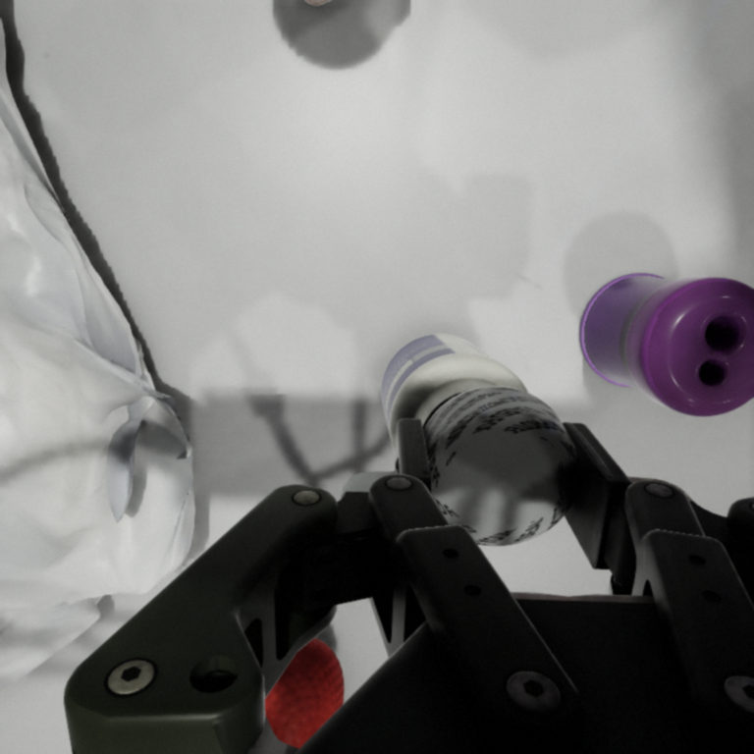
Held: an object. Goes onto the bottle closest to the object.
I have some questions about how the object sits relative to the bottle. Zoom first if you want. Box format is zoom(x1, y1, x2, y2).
zoom(390, 310, 650, 570)
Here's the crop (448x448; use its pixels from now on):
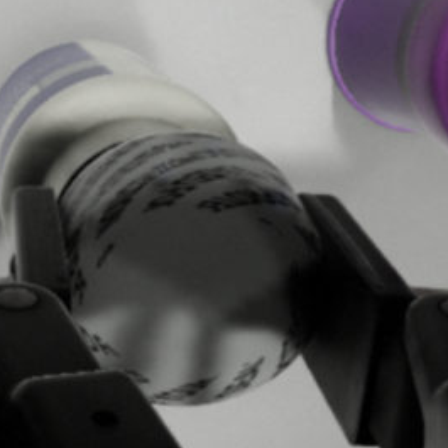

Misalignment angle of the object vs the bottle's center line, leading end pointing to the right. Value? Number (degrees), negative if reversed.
3

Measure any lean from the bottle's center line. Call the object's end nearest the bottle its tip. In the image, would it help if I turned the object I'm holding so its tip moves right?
No

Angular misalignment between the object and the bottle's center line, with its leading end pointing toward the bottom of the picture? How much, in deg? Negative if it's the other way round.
-13

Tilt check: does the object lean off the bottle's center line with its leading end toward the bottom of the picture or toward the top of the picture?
Up

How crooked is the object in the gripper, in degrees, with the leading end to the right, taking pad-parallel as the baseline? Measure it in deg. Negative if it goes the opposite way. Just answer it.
0

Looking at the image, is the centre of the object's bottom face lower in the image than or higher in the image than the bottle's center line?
Higher

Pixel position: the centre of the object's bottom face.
(173, 240)

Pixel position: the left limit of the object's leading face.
(49, 238)

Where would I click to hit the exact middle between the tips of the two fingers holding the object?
(167, 242)

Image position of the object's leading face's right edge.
(298, 242)

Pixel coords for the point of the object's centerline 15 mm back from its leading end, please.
(189, 293)

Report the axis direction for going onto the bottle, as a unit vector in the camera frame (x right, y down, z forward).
[-0.04, -0.18, 0.98]

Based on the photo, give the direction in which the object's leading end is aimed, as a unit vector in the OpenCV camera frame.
[0.01, -0.40, 0.92]

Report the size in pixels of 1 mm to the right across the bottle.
6.1

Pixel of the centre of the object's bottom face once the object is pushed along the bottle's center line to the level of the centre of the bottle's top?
(164, 228)

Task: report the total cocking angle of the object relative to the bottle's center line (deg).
13 deg
